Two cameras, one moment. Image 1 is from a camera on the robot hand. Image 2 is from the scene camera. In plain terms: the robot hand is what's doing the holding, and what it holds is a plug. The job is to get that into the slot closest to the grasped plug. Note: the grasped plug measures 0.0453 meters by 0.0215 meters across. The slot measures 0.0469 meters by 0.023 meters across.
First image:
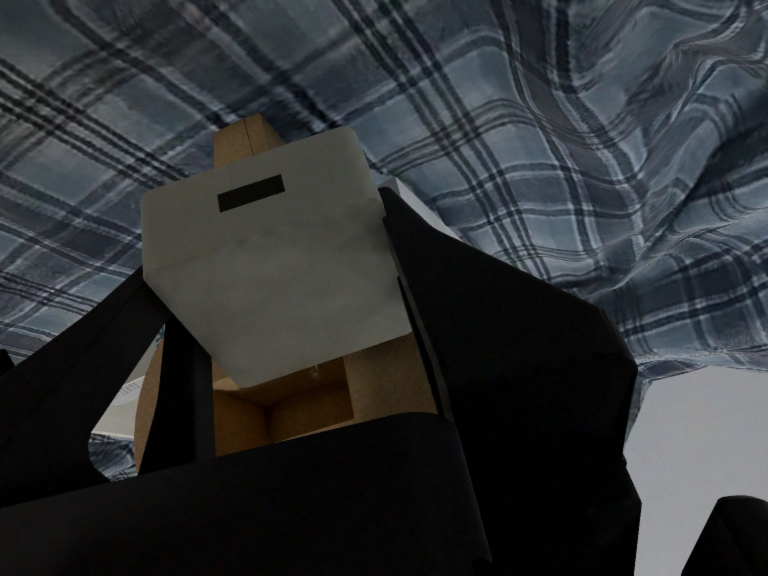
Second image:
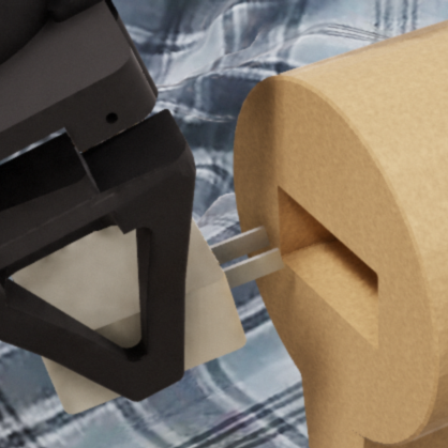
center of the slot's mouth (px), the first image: [272, 401]
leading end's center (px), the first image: [336, 356]
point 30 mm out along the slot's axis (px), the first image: [209, 380]
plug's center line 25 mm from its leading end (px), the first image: [310, 308]
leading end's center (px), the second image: [273, 246]
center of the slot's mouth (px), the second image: [326, 266]
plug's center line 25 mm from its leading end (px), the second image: [184, 281]
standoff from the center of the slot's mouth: 2.5 mm
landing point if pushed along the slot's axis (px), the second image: [282, 243]
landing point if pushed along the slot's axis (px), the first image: [339, 358]

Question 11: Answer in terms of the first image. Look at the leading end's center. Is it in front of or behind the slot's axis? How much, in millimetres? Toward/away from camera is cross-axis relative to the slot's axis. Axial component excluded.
13.9 mm in front

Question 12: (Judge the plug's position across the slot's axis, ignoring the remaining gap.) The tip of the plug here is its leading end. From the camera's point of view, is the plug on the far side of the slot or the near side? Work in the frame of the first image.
The near side

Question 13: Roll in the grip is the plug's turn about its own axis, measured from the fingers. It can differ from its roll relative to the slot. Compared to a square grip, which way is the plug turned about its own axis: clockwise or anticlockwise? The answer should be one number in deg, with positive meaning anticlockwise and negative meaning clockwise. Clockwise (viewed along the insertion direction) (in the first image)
6

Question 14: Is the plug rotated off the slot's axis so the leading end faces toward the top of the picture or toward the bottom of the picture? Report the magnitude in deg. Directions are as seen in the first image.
16° down

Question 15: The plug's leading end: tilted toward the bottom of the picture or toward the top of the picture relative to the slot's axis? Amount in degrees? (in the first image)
16° down

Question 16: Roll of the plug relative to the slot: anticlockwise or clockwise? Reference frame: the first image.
anticlockwise

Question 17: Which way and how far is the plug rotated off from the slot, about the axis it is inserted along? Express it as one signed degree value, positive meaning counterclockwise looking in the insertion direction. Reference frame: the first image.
+6°

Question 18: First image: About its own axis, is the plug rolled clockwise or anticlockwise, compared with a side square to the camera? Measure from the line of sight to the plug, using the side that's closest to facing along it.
clockwise

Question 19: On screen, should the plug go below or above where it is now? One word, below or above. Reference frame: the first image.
below

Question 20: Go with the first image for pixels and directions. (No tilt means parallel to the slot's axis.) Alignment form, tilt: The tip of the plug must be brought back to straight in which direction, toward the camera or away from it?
The tip must be brought back 3° toward the camera.

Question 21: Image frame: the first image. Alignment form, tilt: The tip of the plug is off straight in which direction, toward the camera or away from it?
The tip is off straight by 3° away from the camera.

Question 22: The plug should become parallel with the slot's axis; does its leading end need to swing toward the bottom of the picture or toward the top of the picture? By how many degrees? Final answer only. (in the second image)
1° down

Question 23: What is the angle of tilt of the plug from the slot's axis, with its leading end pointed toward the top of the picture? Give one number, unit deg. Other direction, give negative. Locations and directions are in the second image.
1
